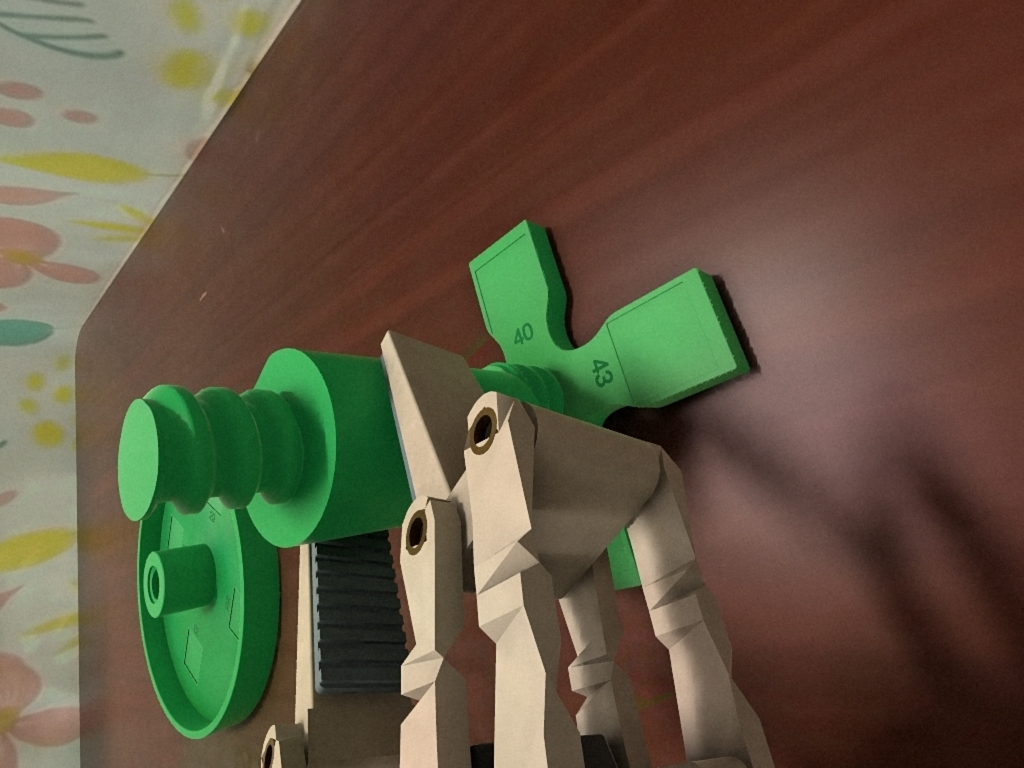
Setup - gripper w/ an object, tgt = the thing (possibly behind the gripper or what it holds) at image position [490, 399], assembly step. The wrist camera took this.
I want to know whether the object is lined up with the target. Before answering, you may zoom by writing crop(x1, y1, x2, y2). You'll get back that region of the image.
crop(280, 250, 670, 640)
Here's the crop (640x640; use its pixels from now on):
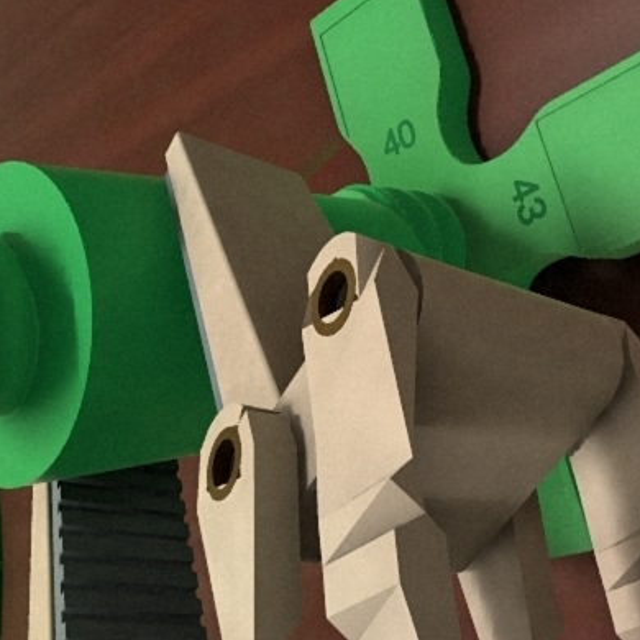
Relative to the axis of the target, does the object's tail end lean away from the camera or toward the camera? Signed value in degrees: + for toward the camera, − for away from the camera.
1
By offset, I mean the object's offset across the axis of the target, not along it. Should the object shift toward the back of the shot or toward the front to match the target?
Toward the back
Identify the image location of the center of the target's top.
[344, 245]
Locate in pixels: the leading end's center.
[348, 310]
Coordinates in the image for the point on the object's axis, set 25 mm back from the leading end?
[246, 313]
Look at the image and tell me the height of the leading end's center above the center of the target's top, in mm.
3
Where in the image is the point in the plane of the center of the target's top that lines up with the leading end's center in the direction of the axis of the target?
[358, 309]
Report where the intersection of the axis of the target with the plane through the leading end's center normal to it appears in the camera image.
[333, 244]
